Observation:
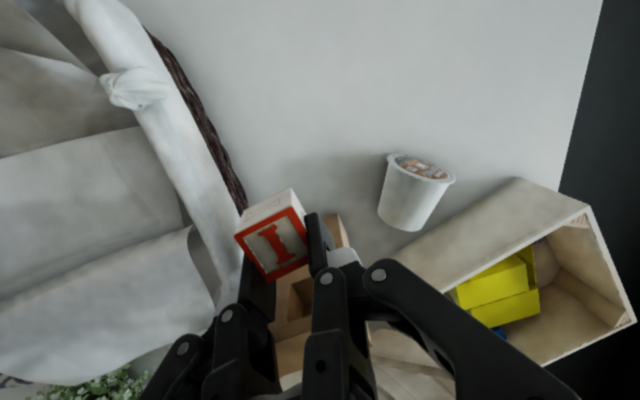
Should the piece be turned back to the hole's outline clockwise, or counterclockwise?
clockwise
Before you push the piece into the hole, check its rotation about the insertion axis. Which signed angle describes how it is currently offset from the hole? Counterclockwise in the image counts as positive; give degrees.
+6°
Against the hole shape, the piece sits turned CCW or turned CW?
CCW
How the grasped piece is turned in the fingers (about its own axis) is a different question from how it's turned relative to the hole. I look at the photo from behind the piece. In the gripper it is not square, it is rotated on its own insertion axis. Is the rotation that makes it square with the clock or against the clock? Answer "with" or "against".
with
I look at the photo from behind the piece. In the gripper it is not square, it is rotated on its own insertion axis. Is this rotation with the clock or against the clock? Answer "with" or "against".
against
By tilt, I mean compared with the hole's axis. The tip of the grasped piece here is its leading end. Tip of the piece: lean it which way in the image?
Left
